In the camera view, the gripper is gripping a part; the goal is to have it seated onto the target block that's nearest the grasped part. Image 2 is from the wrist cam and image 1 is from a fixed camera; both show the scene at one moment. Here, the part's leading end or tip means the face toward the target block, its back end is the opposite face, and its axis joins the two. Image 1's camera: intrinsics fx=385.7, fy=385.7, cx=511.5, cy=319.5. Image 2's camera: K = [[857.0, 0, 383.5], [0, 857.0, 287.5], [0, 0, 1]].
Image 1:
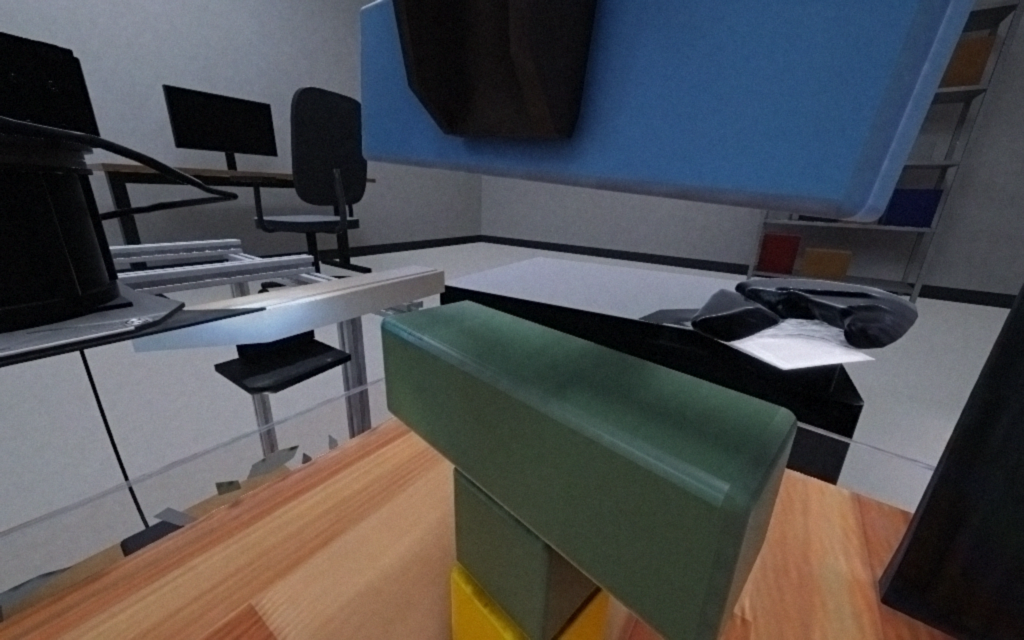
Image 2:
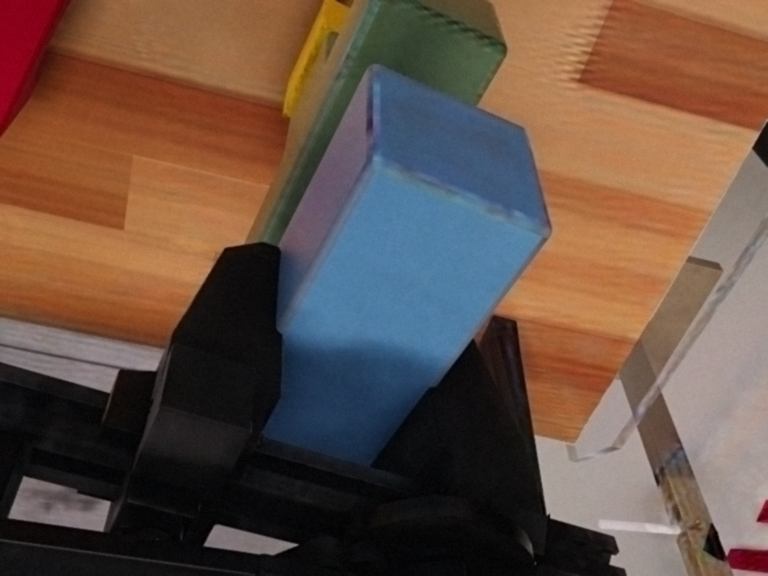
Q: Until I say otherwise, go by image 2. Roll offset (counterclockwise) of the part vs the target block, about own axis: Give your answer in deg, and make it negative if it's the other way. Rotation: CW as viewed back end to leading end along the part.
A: 0
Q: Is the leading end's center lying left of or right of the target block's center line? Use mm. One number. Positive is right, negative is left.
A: -2
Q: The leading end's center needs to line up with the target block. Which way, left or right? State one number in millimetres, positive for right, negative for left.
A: +2
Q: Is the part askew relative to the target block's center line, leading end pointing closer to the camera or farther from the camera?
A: closer
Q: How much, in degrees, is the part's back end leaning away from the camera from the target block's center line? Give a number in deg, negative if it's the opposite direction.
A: +5
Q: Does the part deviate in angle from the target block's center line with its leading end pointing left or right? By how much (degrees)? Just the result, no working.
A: 0°
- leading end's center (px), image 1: (549, 183)
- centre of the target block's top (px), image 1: (540, 351)
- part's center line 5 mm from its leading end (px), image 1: (553, 153)
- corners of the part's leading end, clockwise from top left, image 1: (359, 160), (462, 172), (879, 224), (857, 221)
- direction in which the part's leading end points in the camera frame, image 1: [-0.11, 0.93, 0.34]
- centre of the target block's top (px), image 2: (354, 194)
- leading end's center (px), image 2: (342, 282)
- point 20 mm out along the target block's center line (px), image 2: (353, 243)
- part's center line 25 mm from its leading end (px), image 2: (338, 378)
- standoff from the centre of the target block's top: 33 mm
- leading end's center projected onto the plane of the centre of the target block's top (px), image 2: (345, 195)
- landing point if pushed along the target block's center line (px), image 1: (539, 355)
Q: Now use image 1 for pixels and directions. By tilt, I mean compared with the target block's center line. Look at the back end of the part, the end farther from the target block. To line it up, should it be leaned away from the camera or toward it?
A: Away
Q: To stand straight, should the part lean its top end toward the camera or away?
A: away
